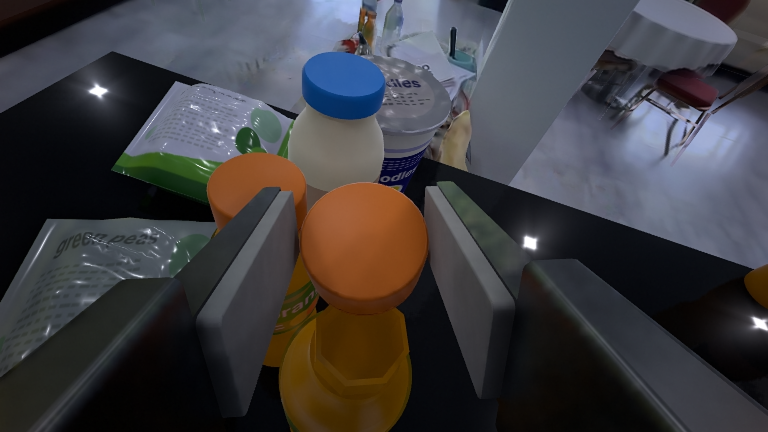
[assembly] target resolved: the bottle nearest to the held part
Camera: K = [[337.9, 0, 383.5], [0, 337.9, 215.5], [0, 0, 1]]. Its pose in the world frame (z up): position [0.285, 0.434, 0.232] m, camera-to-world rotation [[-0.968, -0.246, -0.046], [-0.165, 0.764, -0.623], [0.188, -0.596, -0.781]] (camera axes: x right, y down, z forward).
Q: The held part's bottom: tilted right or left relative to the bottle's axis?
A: right
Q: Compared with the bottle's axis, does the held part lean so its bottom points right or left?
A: right
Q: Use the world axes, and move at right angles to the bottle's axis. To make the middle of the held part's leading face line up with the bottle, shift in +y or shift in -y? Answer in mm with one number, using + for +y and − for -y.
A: 18.7
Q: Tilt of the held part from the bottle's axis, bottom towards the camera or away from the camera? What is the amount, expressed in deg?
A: away, 13 deg
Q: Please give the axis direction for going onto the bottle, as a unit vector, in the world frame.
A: [0.00, 0.00, -1.00]
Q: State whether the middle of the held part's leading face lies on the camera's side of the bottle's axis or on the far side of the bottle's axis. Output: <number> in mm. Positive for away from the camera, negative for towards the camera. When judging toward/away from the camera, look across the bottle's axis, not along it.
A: 18.1
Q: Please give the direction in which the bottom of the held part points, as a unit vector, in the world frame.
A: [-0.11, -0.21, -0.97]
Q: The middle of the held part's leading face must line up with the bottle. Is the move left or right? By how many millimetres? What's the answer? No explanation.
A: right, 6.2 mm
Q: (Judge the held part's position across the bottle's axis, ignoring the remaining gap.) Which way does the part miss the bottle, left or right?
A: left
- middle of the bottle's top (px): (362, 334)
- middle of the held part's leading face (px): (365, 259)
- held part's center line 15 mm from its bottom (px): (364, 239)
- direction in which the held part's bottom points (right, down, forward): [-0.04, 0.45, 0.89]
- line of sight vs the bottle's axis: 19 deg
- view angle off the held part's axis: 19 deg
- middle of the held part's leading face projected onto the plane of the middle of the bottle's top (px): (361, 271)
